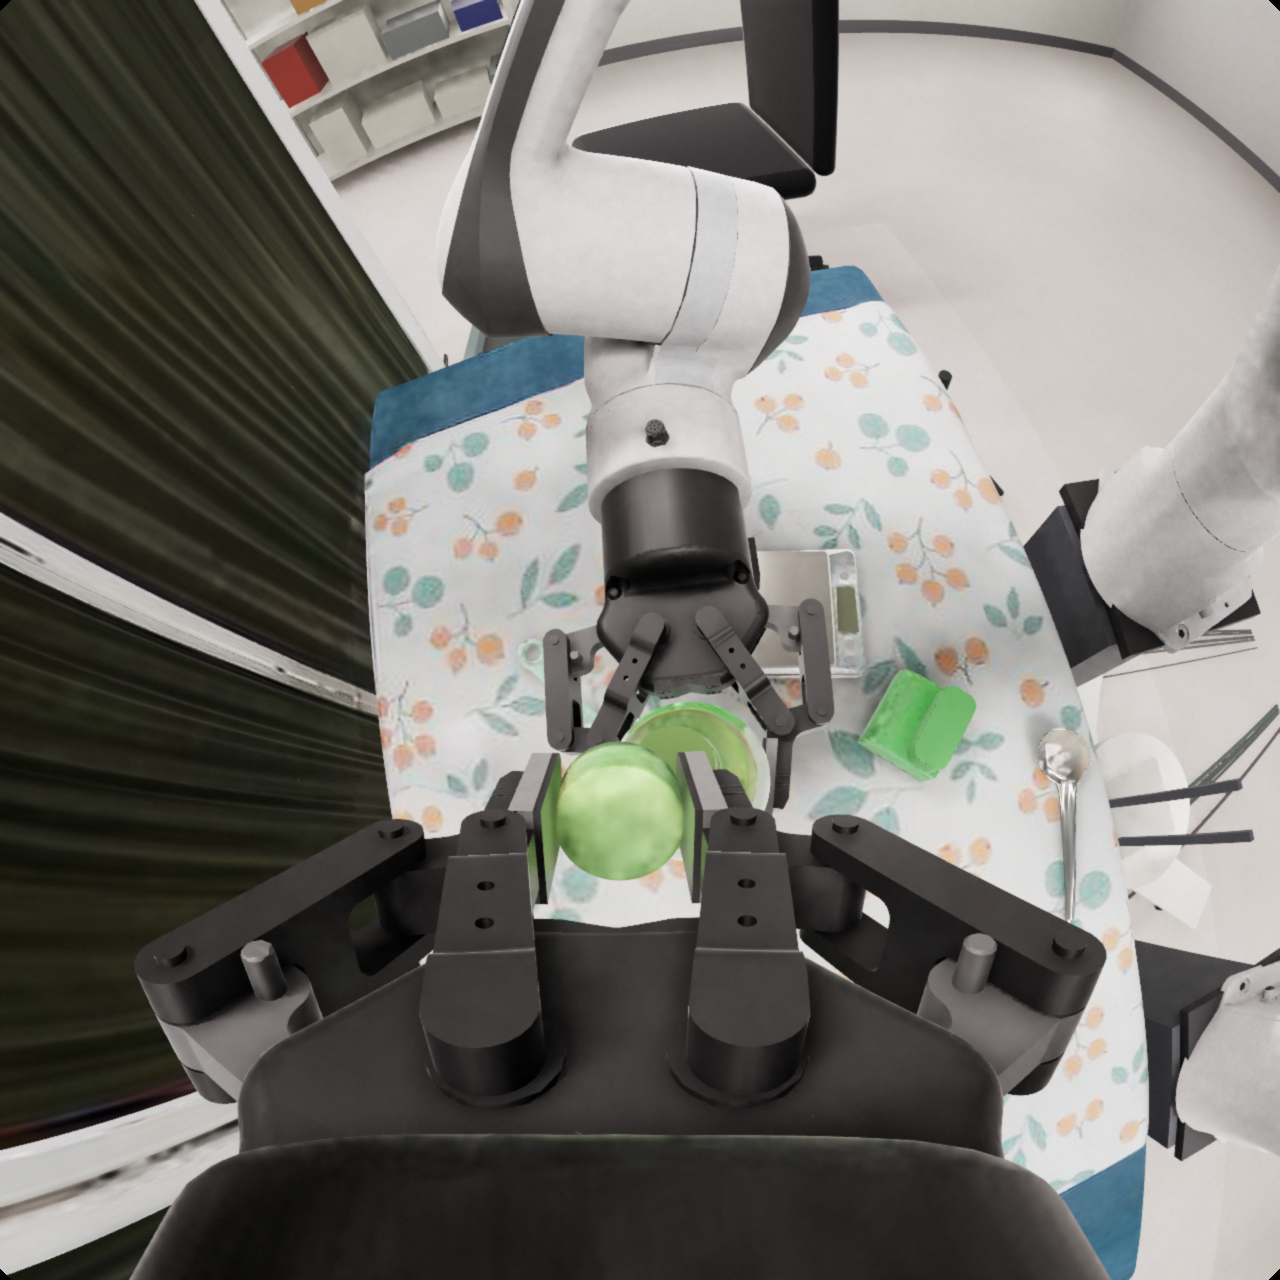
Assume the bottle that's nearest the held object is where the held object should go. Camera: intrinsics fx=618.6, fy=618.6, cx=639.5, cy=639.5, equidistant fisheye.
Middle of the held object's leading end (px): (619, 798)
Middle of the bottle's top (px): (673, 766)
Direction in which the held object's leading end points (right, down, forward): [-0.03, -0.13, 0.99]
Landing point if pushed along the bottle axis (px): (640, 803)

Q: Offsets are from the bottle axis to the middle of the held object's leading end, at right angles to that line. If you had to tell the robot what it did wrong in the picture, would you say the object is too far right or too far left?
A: I'd say it's too far left.

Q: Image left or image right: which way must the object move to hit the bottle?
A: Image right

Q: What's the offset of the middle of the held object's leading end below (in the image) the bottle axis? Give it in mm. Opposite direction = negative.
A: +11.0

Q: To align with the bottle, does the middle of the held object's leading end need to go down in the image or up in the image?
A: Up

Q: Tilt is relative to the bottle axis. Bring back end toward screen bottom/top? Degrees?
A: Toward screen top, 24.6°

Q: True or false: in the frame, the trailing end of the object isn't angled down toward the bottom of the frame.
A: False

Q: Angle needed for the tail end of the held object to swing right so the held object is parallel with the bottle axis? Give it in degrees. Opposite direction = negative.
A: -10.6

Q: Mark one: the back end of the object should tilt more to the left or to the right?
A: left
